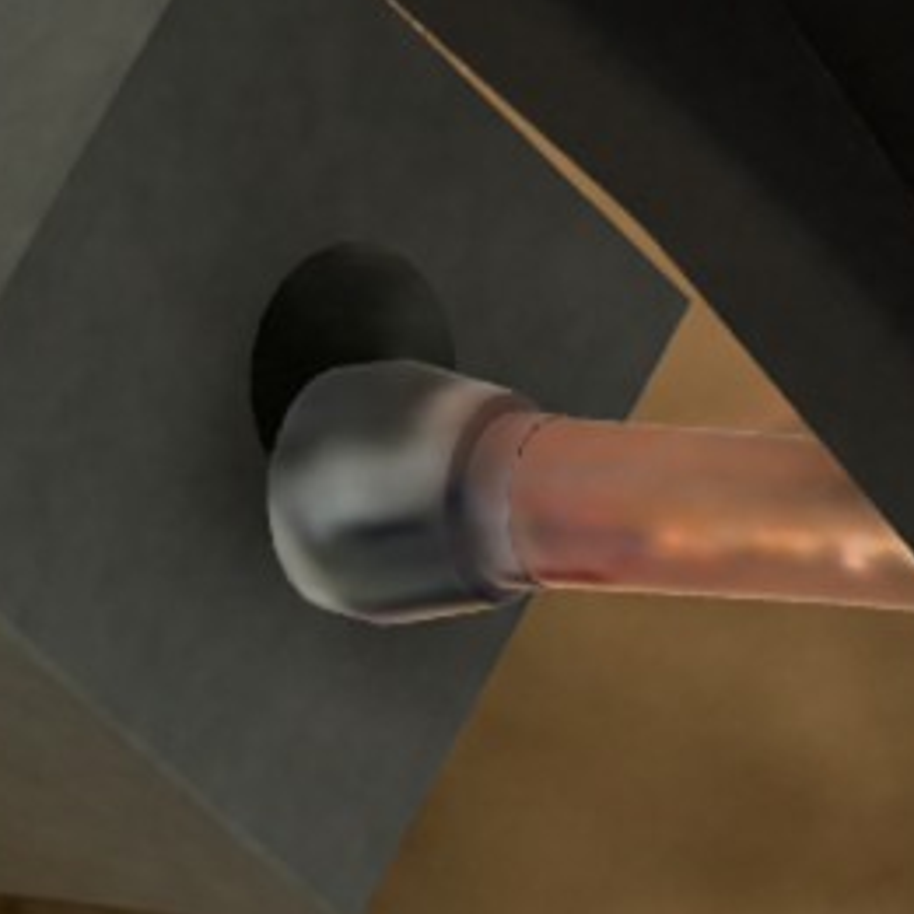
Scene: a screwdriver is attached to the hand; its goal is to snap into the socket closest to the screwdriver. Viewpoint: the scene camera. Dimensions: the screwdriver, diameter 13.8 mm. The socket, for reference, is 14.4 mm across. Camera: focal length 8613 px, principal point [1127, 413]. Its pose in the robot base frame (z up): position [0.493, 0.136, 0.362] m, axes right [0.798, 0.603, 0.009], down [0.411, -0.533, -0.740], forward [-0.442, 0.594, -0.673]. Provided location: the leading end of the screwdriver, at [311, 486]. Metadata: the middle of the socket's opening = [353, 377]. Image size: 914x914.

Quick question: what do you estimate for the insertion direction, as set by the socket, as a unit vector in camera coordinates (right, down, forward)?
[-0.72, -0.04, 0.69]

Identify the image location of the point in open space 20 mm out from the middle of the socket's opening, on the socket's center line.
[606, 391]

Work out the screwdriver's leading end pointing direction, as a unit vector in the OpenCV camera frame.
[-0.86, -0.05, 0.50]

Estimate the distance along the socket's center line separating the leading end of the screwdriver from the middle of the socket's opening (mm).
3.7

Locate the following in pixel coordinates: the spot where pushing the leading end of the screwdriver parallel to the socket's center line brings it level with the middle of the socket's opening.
[266, 482]

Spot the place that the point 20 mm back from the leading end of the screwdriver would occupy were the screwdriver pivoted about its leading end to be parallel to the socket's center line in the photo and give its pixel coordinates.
[566, 504]

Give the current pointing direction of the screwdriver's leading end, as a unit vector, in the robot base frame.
[-0.93, -0.20, -0.31]

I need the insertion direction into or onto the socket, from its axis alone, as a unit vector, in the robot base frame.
[-0.90, 0.00, -0.44]

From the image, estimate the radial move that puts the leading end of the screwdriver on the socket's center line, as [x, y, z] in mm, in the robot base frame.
[-0.7, 8.0, 1.4]

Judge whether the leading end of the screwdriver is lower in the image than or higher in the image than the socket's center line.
Lower

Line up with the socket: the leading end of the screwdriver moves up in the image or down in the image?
Up

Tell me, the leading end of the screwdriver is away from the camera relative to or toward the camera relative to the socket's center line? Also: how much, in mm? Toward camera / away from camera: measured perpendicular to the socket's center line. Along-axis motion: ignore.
5.7 mm toward

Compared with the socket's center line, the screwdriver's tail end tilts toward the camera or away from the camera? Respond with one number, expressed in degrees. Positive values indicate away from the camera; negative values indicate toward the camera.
14

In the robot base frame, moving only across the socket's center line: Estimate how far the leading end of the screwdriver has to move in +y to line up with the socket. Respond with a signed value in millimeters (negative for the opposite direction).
8.0
